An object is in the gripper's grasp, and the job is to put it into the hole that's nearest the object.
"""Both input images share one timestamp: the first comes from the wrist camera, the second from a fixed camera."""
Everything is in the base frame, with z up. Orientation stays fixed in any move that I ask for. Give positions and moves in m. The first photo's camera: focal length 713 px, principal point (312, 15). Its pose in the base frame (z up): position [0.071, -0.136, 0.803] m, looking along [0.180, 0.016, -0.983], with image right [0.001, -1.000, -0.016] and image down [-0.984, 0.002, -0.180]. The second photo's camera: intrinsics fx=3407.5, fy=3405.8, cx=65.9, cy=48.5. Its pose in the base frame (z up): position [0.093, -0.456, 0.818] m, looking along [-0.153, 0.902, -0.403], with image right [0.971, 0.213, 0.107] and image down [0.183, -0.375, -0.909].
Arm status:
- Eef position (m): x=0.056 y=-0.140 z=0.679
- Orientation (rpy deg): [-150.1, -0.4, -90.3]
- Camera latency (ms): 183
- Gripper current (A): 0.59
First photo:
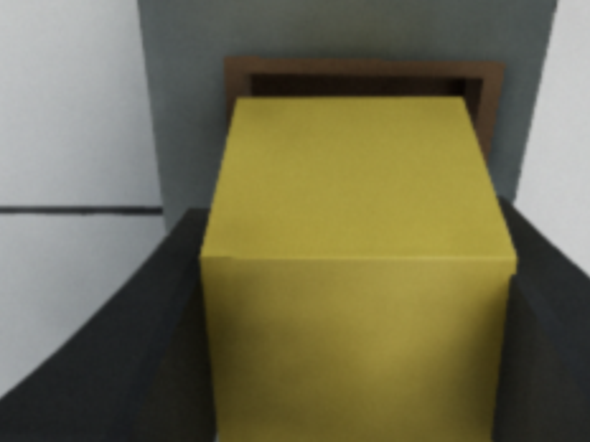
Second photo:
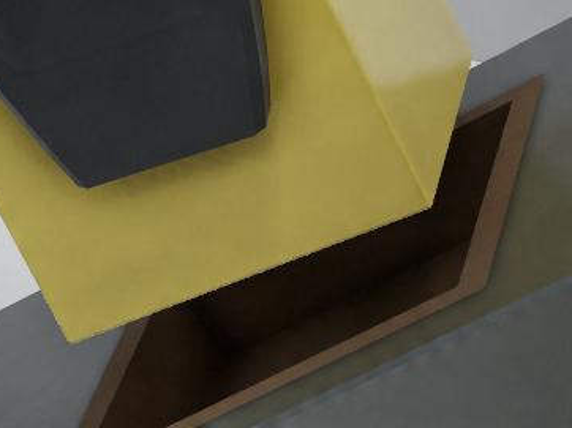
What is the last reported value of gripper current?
0.59 A

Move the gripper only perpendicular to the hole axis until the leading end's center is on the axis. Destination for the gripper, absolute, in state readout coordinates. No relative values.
x=0.054 y=-0.142 z=0.678
